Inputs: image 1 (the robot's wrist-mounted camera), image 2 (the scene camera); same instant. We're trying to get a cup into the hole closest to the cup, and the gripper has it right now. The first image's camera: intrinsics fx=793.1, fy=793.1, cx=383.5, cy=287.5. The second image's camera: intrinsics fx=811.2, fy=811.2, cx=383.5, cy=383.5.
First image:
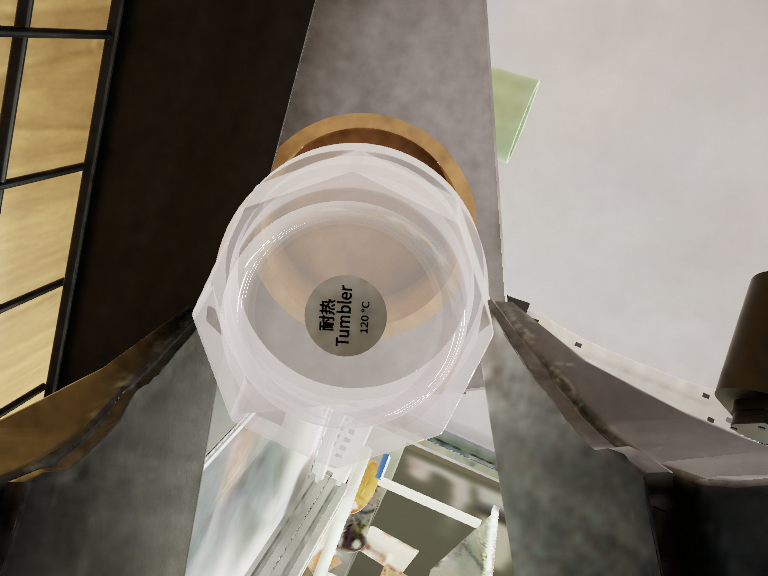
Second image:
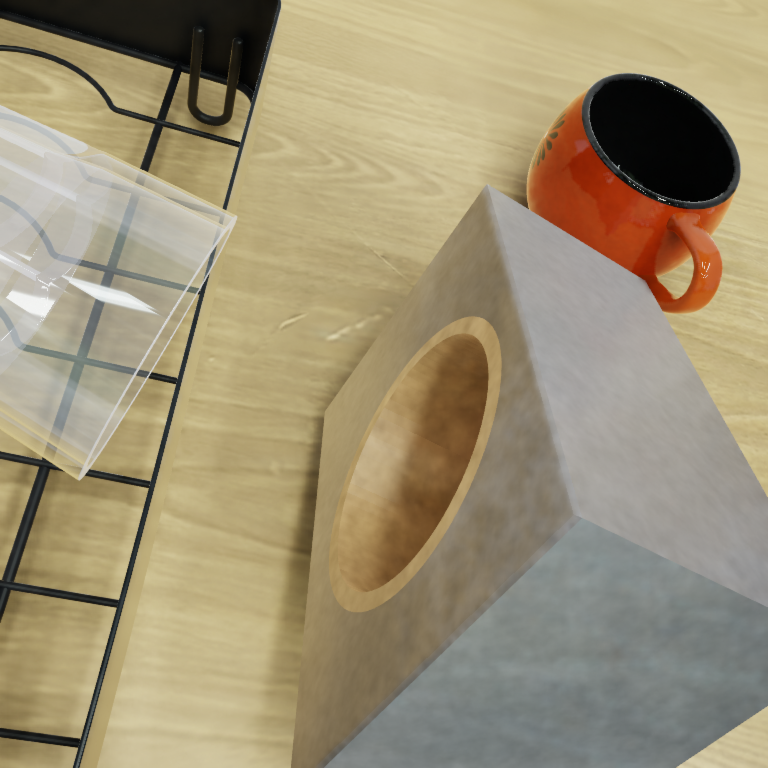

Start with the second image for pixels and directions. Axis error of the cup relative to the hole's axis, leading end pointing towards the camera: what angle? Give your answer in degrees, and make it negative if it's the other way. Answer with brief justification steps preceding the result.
If it were straight, the cup would be seen about 87° from end-on
It's seen about 92° from end-on
Its tail end leans 92 - 87 = 5° farther from the camera, so its leading end points closer to the camera
Answer: 5
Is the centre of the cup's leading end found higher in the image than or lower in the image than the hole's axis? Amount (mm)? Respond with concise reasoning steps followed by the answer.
Leading end at [160, 346], hole at [406, 457]
Gap along the axis ≈ 61.3 mm
Pushed straight in, it lands at [404, 461]
Its miss has a component of 3.8 px down in the image
Scale that way ≈ 4.26 px/mm
Offset = 3.8 / 4.26 = 0.9 mm
Answer: Lower, 0.9 mm
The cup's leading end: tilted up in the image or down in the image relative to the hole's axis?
Down
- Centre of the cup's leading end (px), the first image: [354, 273]
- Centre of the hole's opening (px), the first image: [362, 230]
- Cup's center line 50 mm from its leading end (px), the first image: [348, 303]
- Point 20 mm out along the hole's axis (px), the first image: [360, 241]
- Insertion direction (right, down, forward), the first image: [-0.01, -0.24, 0.97]
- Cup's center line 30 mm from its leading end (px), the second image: [29, 272]
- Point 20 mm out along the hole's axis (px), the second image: [332, 422]
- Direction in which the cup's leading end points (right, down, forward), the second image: [0.84, 0.50, 0.21]
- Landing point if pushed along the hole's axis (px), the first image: [359, 231]
